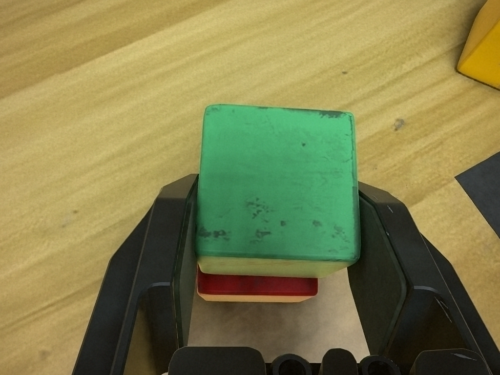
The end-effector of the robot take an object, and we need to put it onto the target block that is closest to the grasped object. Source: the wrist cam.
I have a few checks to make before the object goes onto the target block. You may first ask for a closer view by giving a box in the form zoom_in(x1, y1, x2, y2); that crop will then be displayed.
zoom_in(120, 75, 420, 375)
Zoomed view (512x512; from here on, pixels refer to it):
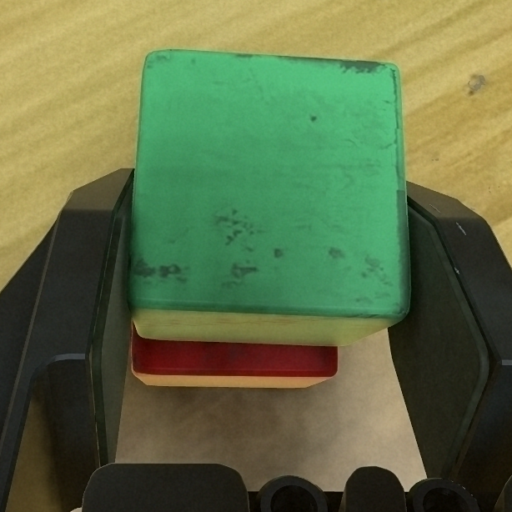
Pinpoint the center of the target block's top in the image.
[236, 272]
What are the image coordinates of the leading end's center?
[246, 241]
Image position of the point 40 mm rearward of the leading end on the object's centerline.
[272, 175]
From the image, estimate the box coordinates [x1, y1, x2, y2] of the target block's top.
[129, 174, 341, 377]
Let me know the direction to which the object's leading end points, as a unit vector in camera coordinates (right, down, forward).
[-0.06, 0.30, 0.95]
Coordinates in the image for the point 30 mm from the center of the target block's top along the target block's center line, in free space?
[247, 234]
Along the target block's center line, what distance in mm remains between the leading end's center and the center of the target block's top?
Hard to tell when looking along the axis: roughly 0 to 11 mm. A side view would help.
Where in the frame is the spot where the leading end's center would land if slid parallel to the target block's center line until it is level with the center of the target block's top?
[245, 243]
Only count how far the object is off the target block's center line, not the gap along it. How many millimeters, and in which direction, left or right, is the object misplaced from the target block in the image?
1.9 mm, right
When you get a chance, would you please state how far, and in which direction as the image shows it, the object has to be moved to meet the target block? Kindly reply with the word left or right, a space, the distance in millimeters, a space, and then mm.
left 1.9 mm
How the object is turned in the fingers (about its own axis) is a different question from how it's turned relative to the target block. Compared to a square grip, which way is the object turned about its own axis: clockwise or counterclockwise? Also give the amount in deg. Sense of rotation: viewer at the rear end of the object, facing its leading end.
clockwise, 1.4°
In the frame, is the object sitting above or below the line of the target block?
Above
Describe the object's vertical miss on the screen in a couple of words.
Too far up
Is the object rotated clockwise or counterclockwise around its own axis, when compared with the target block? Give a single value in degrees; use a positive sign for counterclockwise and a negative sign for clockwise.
-1.2
